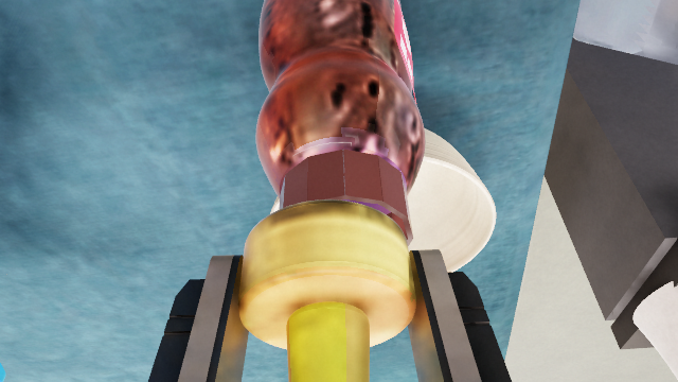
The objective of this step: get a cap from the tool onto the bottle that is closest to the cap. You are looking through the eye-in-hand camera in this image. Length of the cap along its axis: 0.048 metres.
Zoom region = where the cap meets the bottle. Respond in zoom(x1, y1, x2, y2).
zoom(170, 92, 460, 382)
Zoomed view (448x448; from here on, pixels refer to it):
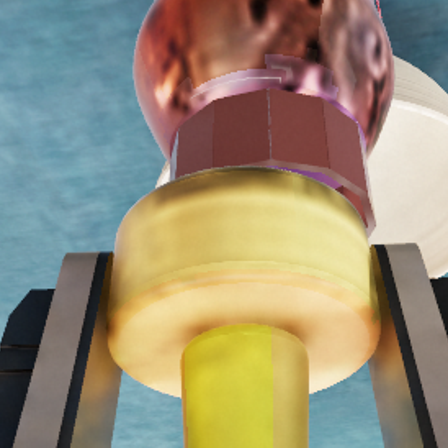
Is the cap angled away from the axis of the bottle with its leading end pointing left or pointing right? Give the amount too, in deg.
0.4 degrees left
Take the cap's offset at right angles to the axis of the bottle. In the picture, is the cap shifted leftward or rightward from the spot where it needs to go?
It's shifted leftward.
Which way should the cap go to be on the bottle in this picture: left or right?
right
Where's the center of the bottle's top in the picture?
(271, 228)
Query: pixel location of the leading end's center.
(242, 242)
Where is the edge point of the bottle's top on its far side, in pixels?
(271, 283)
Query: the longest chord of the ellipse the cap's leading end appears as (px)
248
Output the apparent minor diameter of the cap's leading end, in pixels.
144
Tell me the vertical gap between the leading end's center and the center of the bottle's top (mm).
2.6
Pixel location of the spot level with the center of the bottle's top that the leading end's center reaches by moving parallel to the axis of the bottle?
(241, 229)
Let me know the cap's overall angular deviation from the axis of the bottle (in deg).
1.0
